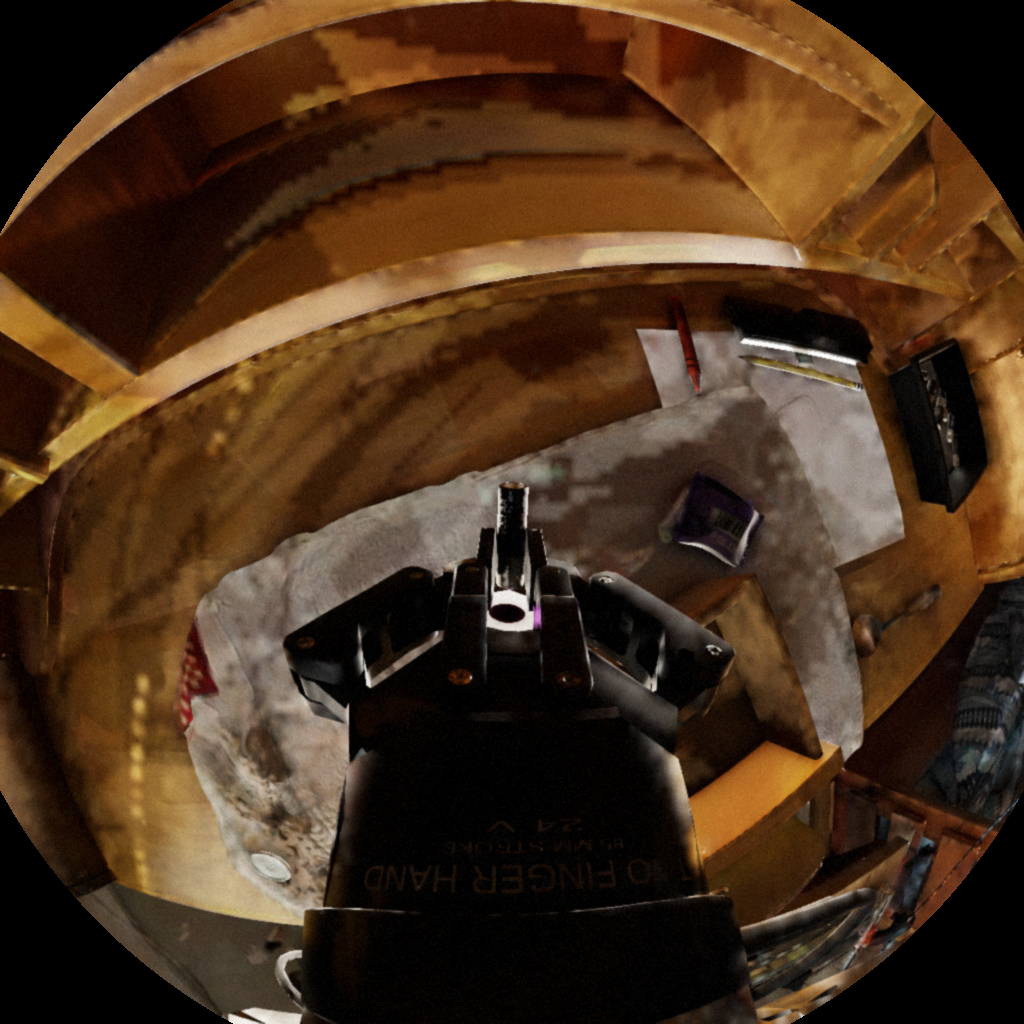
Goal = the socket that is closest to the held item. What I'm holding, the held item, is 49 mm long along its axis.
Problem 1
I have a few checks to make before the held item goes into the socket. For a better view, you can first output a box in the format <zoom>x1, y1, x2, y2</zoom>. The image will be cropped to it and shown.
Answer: <zoom>430, 450, 610, 630</zoom>
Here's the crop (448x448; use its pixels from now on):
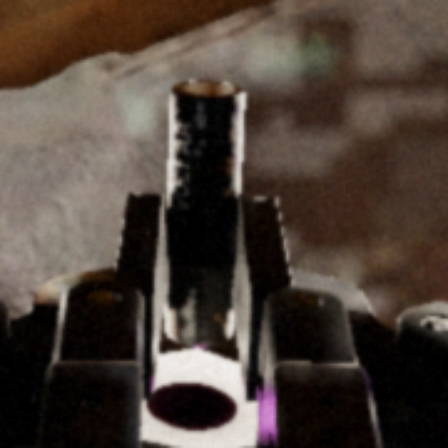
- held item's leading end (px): (198, 337)

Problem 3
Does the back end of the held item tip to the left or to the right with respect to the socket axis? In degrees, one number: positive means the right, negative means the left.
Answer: -1

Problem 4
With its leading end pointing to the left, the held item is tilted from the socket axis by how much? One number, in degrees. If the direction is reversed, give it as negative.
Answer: -1
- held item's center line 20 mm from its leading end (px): (205, 241)

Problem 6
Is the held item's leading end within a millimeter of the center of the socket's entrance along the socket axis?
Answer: no
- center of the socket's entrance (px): (192, 405)
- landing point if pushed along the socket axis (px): (191, 410)
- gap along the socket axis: 16.5 mm

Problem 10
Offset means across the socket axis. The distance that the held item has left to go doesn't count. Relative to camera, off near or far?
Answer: Near

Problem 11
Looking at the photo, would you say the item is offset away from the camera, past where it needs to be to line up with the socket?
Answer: No
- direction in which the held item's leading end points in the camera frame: [-0.07, 0.95, 0.29]
